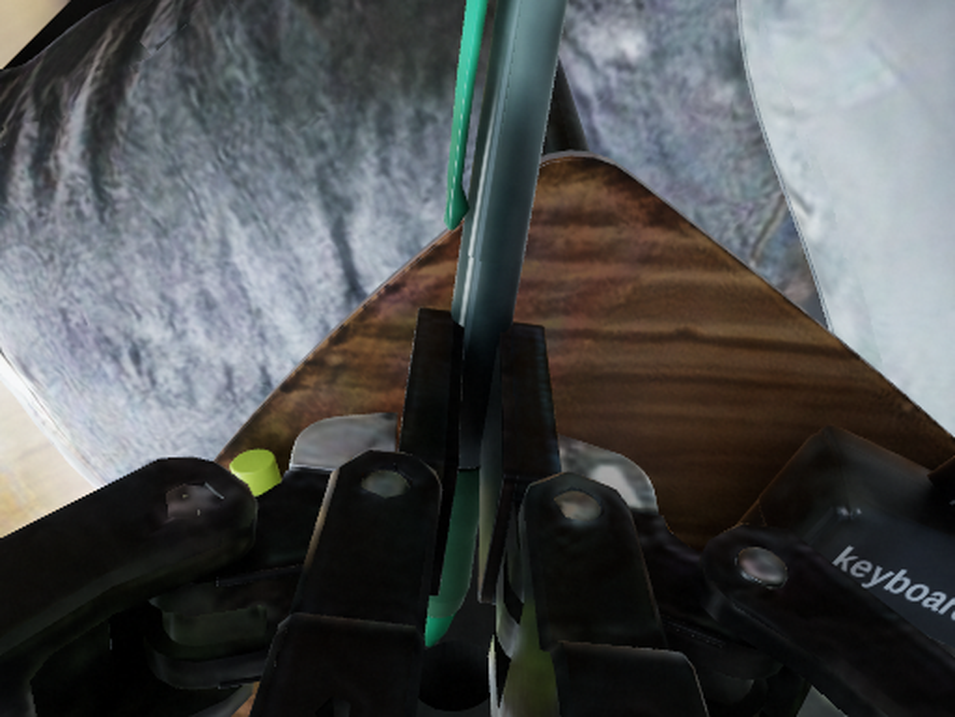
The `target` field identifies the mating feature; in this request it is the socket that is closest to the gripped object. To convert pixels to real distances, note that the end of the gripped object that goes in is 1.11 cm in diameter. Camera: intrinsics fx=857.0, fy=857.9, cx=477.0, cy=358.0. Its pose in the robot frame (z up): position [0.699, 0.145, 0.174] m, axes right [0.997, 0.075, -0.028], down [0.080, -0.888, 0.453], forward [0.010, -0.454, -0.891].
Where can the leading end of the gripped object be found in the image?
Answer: [429, 643]

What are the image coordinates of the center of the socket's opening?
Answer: [454, 674]

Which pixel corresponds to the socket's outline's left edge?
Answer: [409, 677]

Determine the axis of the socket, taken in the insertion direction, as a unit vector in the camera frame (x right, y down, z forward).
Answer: [0.01, 0.89, 0.45]

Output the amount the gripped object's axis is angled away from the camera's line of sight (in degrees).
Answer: 41°

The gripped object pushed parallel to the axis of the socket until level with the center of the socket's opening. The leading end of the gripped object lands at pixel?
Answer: [429, 652]

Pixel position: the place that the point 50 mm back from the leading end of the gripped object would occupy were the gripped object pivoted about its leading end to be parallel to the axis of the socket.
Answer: [417, 416]

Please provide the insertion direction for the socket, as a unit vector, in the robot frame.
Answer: [0.09, -1.00, 0.00]

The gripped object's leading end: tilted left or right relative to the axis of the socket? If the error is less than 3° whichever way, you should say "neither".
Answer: left

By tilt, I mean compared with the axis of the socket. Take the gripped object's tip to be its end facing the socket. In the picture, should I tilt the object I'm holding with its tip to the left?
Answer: No

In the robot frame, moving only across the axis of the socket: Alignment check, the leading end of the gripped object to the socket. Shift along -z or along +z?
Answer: +z

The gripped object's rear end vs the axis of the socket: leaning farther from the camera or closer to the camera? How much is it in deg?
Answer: closer, 5°

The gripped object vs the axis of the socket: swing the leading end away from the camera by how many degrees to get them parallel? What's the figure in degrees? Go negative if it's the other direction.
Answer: -5

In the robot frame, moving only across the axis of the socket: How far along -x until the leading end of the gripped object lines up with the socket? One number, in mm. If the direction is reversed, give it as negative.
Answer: -5

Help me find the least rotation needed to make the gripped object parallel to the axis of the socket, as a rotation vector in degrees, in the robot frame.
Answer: [-4, 0, 9]

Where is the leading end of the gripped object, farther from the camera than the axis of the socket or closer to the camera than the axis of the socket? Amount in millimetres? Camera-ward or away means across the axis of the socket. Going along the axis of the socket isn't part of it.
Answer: farther, 6 mm

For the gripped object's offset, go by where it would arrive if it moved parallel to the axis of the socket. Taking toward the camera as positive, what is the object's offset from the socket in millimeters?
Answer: -6 mm
